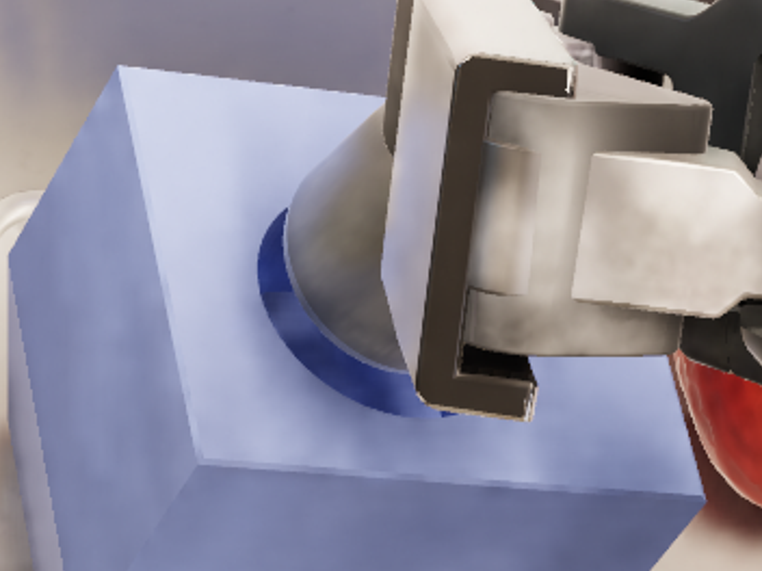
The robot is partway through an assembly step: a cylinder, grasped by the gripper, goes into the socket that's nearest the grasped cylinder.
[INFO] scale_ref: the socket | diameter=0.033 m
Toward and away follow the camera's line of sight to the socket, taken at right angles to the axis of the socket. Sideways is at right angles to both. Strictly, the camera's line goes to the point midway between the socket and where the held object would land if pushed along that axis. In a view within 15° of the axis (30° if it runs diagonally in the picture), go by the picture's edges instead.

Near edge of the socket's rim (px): [330, 386]
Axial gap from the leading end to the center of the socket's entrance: 5 mm
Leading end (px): [386, 267]
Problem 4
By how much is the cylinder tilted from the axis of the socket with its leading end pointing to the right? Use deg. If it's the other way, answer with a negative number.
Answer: -9
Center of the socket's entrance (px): [387, 302]
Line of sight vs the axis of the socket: 45°
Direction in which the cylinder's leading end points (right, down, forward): [-0.52, 0.39, 0.77]
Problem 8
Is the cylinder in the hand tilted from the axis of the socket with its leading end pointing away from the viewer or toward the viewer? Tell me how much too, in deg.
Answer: Away, 8°
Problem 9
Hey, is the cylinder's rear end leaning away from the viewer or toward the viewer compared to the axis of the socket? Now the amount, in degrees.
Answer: Toward, 8°
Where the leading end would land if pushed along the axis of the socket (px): [368, 293]
